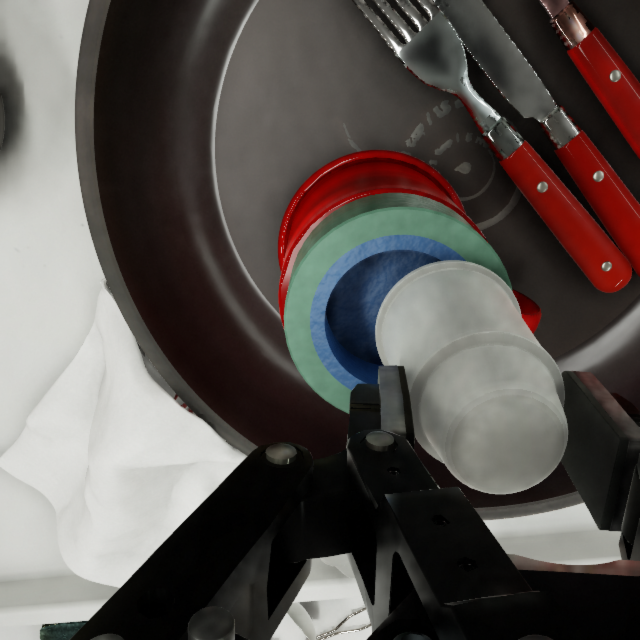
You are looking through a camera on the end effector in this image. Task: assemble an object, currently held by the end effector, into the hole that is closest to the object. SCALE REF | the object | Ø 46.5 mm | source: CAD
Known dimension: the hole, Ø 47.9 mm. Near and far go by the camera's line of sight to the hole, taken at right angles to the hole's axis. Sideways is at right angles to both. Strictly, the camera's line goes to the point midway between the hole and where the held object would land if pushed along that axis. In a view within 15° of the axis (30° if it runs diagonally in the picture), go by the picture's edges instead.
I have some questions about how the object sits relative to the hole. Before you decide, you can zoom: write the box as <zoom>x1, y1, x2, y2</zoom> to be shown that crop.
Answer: <zoom>250, 170, 640, 560</zoom>
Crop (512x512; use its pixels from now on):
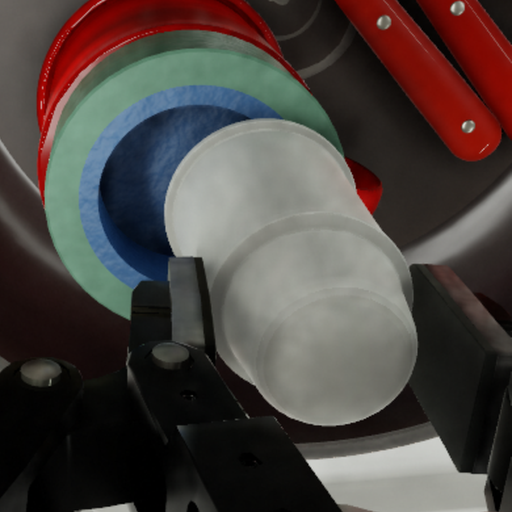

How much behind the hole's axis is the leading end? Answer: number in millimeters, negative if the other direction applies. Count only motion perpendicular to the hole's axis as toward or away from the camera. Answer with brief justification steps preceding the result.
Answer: Leading end at [259, 209], hole at [195, 199]
Gap along the axis ≈ 1.1 mm
Pushed straight in, it lands at [258, 208]
Its miss has a component of 29.9 px away from the viewer
Scale that way ≈ 3.77 px/mm
Offset = 29.9 / 3.77 = 7.9 mm
So: +7.9

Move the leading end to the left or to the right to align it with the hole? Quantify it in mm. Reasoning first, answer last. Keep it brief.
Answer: Leading end at [259, 209], hole at [195, 199]
Gap along the axis ≈ 1.1 mm
Pushed straight in, it lands at [258, 208]
Its miss has a component of 55.7 px to the right
Scale that way ≈ 4.11 px/mm
Offset = 55.7 / 4.11 = 13.6 mm
So: 13.6 mm left

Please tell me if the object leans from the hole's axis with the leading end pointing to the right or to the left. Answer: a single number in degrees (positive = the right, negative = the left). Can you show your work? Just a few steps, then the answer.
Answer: Leading end at [259, 209]
50 mm back along its center line: [308, 305]
If it were straight, that would be at [304, 305]
The difference has a component of 3.5 px to the right
At about 5.4 px/mm, that's 3.5 / 5.4 = 0.6 mm
Its tail end leans asin(0.6 / 50) = 1° that way, so its leading end points to the left
So: -1

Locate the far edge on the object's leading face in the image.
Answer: [288, 288]

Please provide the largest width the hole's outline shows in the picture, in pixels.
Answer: 196

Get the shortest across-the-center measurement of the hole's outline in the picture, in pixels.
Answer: 181

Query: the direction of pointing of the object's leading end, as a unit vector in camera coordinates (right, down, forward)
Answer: [0.00, -0.35, 0.94]

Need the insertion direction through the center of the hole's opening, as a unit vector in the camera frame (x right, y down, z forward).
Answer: [0.02, -0.35, 0.94]

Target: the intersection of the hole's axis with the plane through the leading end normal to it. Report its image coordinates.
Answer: [195, 201]
